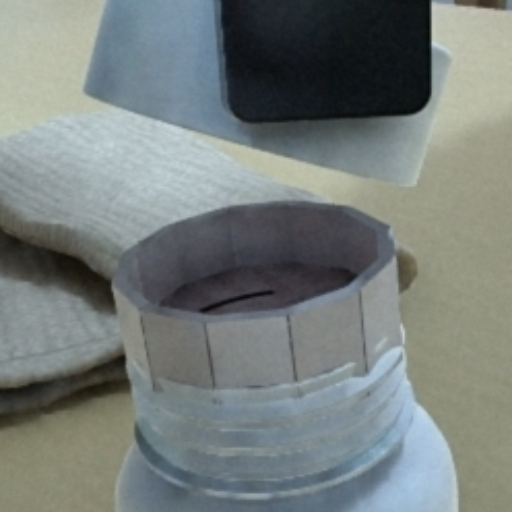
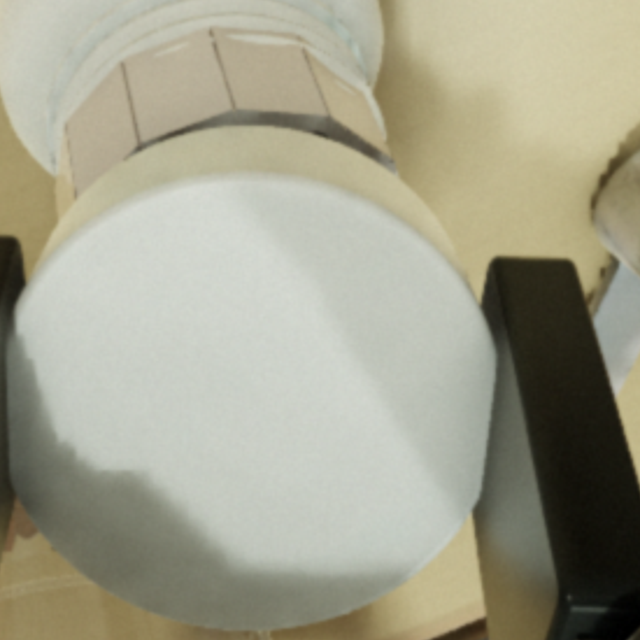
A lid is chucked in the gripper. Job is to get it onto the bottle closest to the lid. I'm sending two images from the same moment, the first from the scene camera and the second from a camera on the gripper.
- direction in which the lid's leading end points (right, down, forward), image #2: [0.01, -0.35, 0.94]
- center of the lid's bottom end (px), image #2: [249, 344]
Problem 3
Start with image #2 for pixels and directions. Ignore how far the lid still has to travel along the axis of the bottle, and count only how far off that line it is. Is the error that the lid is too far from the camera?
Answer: No
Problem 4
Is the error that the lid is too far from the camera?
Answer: No
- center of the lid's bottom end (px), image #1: [249, 139]
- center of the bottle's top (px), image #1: [252, 254]
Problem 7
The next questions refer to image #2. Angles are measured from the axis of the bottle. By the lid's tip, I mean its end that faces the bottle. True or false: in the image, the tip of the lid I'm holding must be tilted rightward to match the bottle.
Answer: False
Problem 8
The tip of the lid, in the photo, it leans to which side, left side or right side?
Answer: right
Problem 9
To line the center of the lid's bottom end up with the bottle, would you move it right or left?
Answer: right
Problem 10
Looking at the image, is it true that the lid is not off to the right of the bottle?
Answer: Yes
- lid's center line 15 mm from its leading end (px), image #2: [247, 411]
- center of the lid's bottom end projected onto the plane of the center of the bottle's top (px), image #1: [262, 245]
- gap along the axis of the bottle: 15 mm
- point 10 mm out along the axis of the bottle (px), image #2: [259, 317]
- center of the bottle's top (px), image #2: [241, 251]
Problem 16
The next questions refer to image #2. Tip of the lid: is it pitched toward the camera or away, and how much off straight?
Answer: Away, 27.1°
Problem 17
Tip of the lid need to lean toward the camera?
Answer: Yes
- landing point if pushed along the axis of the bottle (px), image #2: [222, 241]
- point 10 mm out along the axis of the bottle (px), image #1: [243, 183]
